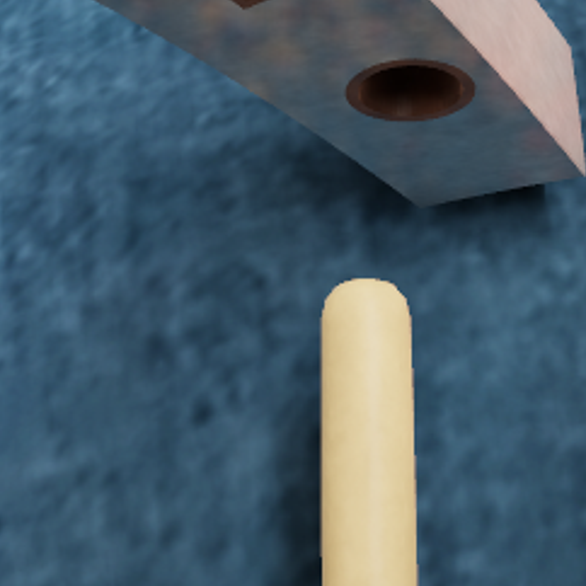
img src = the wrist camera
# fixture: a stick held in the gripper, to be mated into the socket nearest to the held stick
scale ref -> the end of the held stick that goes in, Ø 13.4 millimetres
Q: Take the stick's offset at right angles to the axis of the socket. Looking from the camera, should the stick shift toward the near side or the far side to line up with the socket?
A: Near side

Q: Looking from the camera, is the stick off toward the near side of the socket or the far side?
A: Far side

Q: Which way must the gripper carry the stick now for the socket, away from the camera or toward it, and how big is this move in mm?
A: Toward the camera, 8.2 mm.

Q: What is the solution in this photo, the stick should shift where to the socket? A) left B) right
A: B

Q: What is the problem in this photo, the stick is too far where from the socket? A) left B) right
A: A
